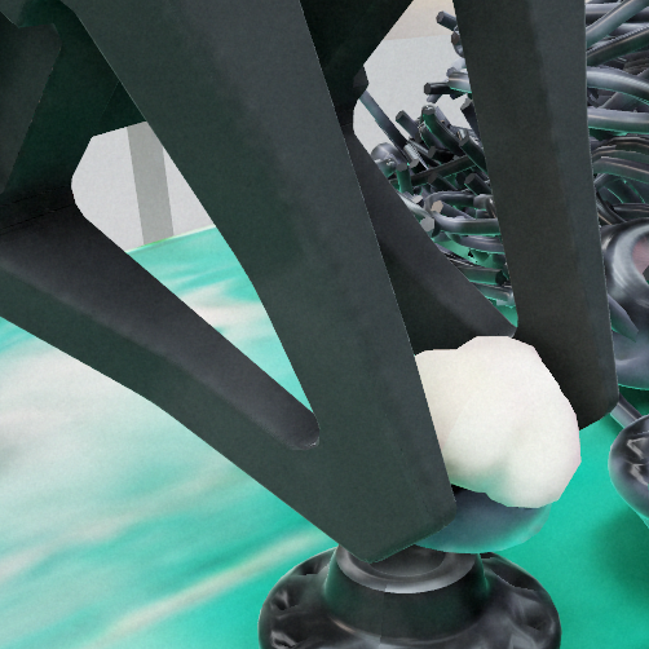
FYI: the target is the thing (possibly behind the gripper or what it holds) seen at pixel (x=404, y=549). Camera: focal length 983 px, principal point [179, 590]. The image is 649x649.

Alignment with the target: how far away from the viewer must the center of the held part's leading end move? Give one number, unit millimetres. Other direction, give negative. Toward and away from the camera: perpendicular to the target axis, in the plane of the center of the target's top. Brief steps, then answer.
Bottom at [447, 489], target at [404, 549]
Gap along the axis ≈ 8.2 mm
Pushed straight on, it lands at [446, 543]
Its miss has a component of 5.7 px away from the viewer
Scale that way ≈ 4.2 px/mm
Offset = 5.7 / 4.2 = 1.4 mm
=> -1.4
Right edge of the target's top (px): [479, 549]
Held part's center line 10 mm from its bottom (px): [463, 422]
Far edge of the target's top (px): [406, 512]
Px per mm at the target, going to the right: 7.8
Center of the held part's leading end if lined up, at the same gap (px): [405, 495]
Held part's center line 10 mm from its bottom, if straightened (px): [450, 417]
